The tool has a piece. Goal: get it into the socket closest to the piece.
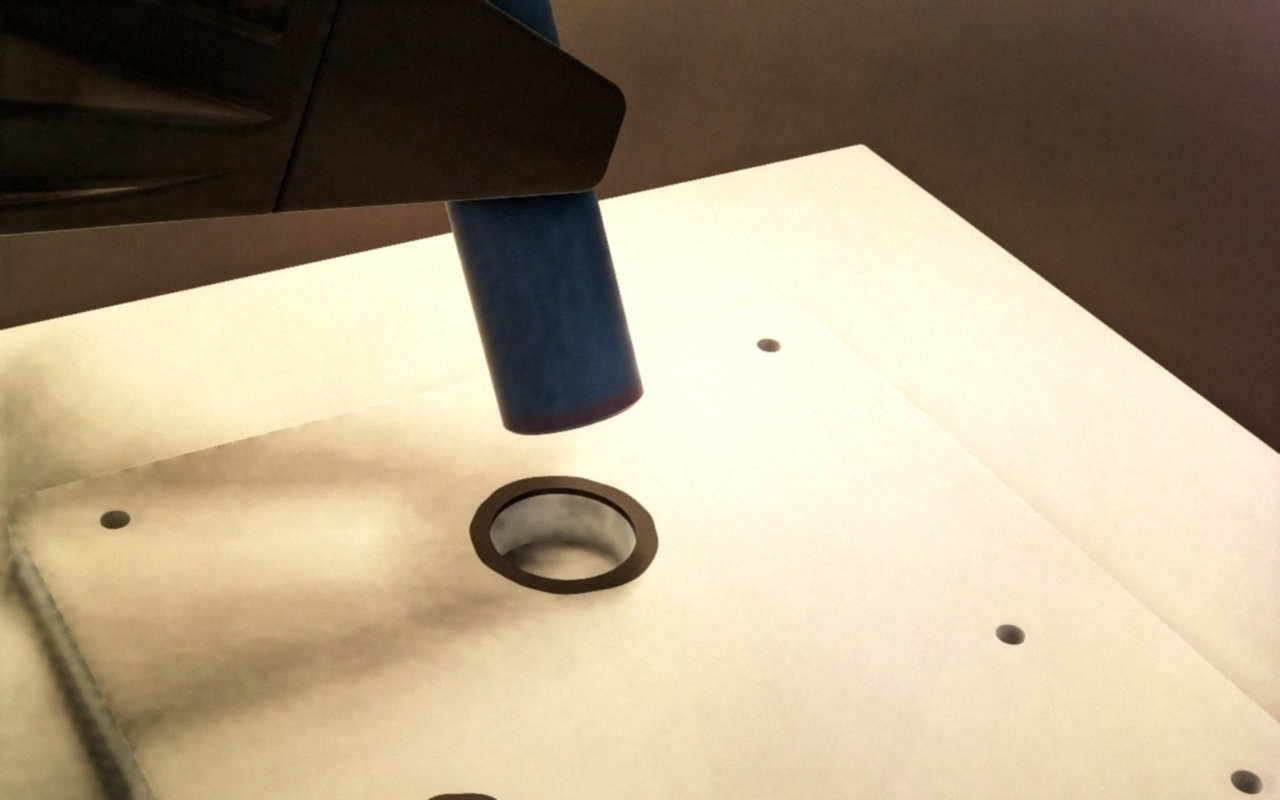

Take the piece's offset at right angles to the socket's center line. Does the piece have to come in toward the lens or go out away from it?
out
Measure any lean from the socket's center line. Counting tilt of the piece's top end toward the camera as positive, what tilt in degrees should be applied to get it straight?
20°
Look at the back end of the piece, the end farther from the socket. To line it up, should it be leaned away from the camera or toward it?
Toward it
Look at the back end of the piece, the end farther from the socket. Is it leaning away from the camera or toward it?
Away
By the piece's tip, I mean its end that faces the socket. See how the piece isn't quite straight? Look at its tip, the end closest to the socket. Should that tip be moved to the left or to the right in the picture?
Left
